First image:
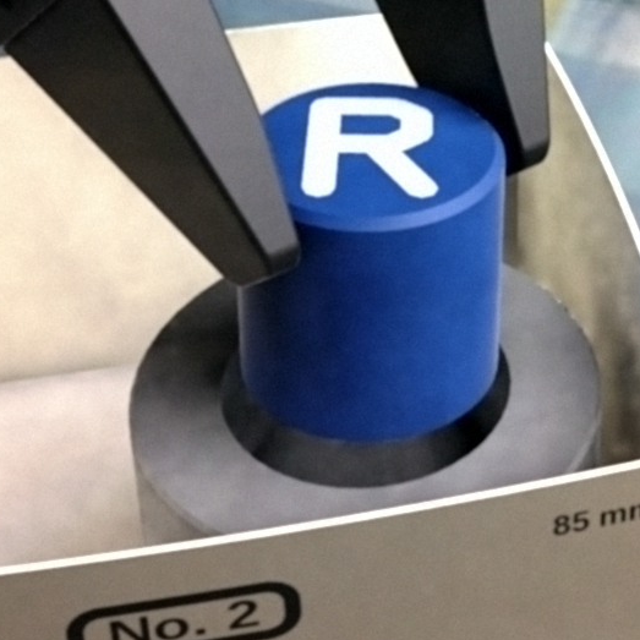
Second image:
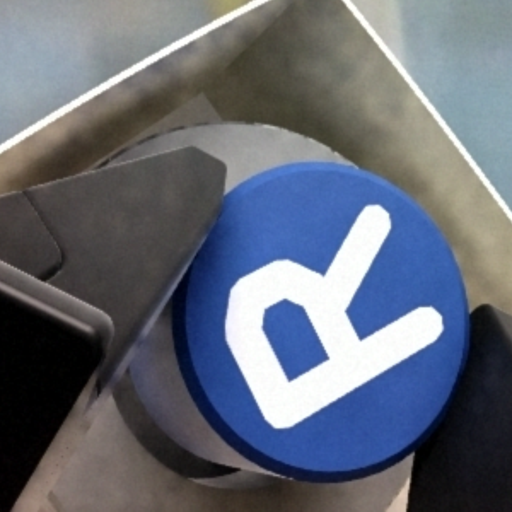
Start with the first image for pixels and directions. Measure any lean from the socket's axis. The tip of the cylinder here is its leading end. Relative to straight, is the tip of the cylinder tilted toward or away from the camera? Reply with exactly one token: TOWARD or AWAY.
TOWARD

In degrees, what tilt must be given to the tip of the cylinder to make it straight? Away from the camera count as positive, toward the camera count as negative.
+3°

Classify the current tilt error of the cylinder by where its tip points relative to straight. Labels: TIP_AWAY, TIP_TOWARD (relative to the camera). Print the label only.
TIP_TOWARD

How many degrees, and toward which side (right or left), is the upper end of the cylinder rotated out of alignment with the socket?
2° to the right
